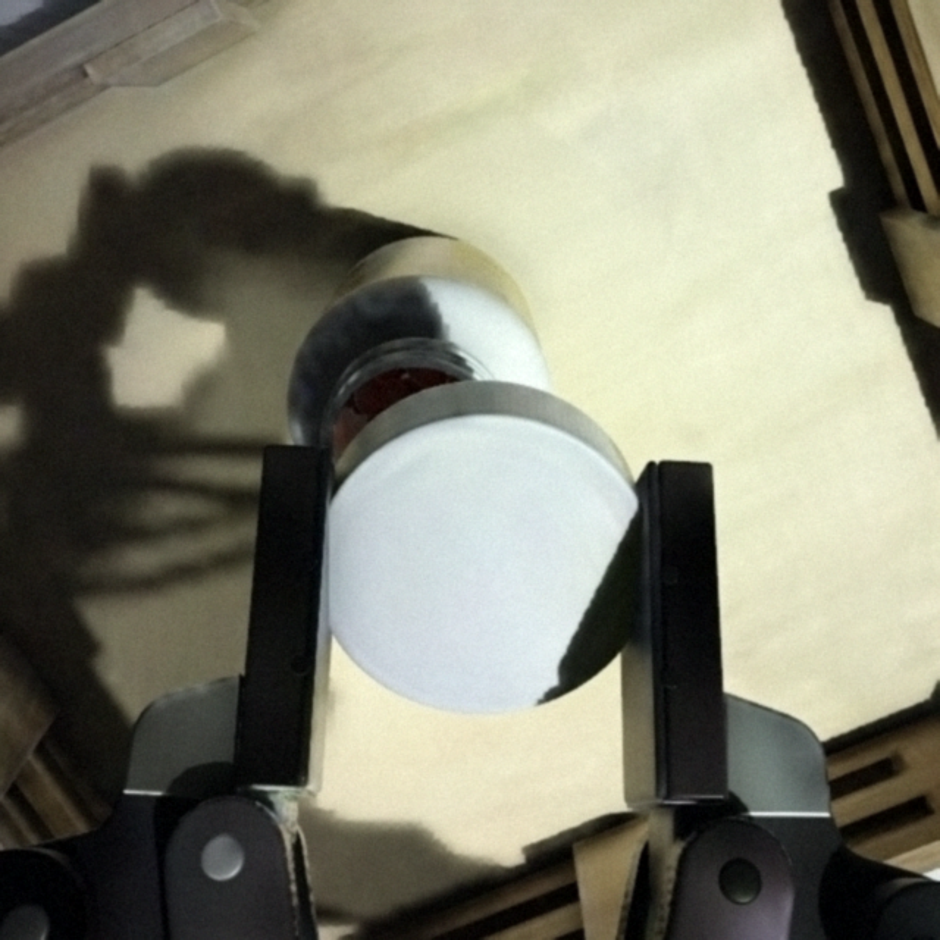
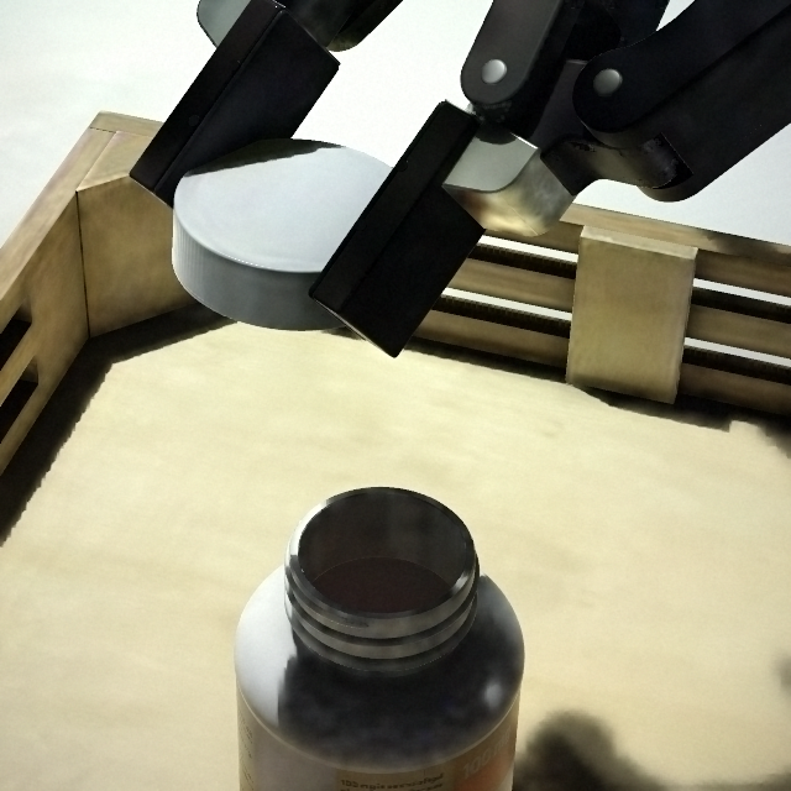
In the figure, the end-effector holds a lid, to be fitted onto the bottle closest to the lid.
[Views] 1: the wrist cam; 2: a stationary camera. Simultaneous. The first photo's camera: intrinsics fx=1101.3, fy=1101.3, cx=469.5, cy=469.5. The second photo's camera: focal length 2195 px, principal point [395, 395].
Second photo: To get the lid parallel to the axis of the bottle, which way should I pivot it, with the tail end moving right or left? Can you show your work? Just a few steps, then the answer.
Leading end at [294, 260]
10 mm back along its center line: [296, 209]
If it were straight, that would be at [293, 211]
The difference has a component of 2.9 px right
At about 6.2 px/mm, that's 2.9 / 6.2 = 0.5 mm
Its tail end leans asin(0.5 / 10) = 3° that way, so its leading end points left
Answer: Left
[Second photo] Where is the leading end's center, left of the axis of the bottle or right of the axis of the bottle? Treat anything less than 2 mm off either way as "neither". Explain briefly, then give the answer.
Leading end at [294, 260], bottle at [382, 550]
Gap along the axis ≈ 68.2 mm
Pushed straight on, it lands at [296, 551]
Its miss has a component of 85.9 px left
Scale that way ≈ 5.41 px/mm
Offset = 85.9 / 5.41 = 15.9 mm
Answer: Left
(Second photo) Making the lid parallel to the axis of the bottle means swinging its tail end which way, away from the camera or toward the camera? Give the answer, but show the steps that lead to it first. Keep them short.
Leading end at [294, 260]
10 mm back along its center line: [296, 209]
If it were straight, that would be at [293, 211]
The difference has a component of 2.5 px away from the camera
At about 3.73 px/mm, that's 2.5 / 3.73 = 0.7 mm
Its tail end leans asin(0.7 / 10) = 4° that way, so its leading end points toward the camera
Answer: Toward
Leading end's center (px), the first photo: [481, 530]
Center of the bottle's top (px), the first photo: [415, 447]
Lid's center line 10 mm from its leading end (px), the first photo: [484, 568]
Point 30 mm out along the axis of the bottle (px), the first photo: [407, 504]
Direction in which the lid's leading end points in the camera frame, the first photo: [-0.02, -0.40, 0.92]
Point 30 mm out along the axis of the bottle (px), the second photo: [385, 431]
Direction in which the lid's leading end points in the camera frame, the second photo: [-0.07, 0.79, 0.61]
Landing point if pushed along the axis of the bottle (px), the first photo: [476, 390]
